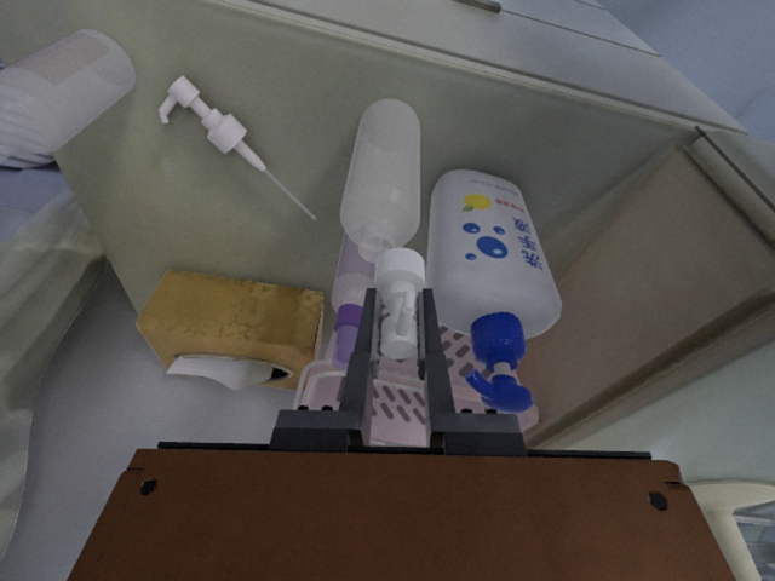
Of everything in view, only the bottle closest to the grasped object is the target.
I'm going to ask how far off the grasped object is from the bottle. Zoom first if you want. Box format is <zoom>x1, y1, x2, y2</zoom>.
<zoom>300, 150, 510, 360</zoom>
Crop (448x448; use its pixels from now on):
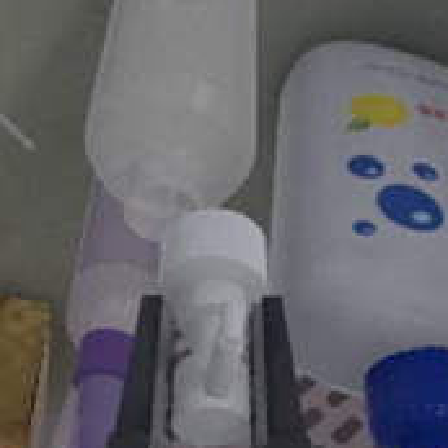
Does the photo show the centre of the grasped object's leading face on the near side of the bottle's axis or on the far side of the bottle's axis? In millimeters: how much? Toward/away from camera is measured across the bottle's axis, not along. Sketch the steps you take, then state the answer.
Leading end at (213, 245), bottle at (166, 179)
Gap along the axis ≈ 20.6 mm
Pushed straight on, it lands at (216, 187)
Its miss has a component of 4.3 px to the far side
Scale that way ≈ 2.95 px/mm
Offset = 4.3 / 2.95 = 1.5 mm
=> far side, 1.5 mm
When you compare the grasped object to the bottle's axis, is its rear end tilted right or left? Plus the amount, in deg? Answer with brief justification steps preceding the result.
Leading end at (213, 245)
50 mm back along its center line: (213, 421)
If it were straight, that would be at (204, 425)
The difference has a component of 8.6 px right
At about 5.04 px/mm, that's 8.6 / 5.04 = 1.7 mm
Its rear end leans asin(1.7 / 50) = 2° that way, so its leading end points left
=> right, 2°
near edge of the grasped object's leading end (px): (217, 205)
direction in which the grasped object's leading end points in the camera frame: [0.02, -0.74, 0.67]
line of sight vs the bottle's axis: 42°
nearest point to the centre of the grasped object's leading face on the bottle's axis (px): (160, 236)
